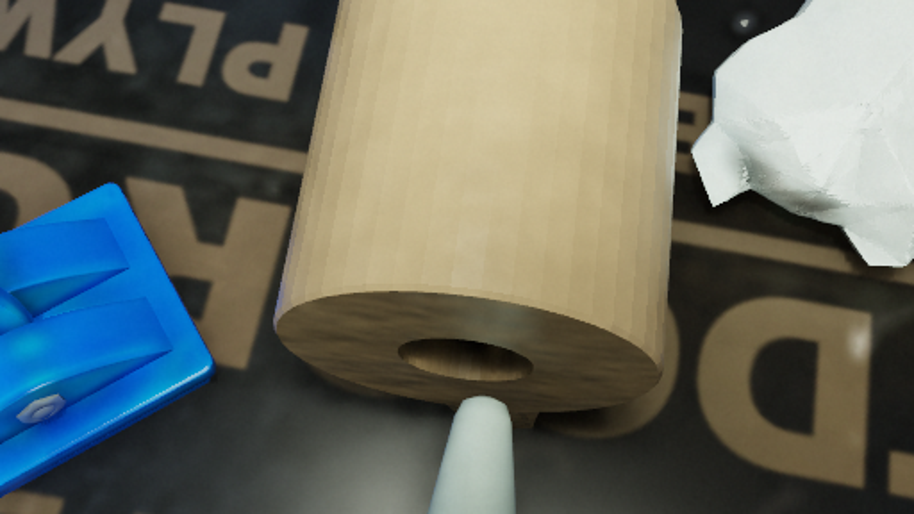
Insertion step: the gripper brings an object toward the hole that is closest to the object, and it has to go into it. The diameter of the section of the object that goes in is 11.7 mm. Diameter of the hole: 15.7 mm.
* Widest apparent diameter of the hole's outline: 137 px
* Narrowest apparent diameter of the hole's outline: 39 px
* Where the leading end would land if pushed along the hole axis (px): [488, 370]
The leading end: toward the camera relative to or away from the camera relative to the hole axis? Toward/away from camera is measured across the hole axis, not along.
Away
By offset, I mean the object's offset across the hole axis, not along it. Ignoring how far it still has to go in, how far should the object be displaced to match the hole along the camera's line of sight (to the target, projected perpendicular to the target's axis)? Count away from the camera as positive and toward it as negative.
-2.9 mm
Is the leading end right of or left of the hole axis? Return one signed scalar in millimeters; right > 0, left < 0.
2.8
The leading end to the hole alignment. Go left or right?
Left
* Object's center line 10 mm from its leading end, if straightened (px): [474, 485]
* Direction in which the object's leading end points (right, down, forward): [0.12, -0.92, 0.38]
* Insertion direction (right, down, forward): [0.13, -0.92, 0.37]
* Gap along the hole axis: 3.4 mm
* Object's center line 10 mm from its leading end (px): [475, 485]
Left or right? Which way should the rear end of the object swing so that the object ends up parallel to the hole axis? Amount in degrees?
Left, 0.6°
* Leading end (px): [485, 398]
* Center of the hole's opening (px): [465, 360]
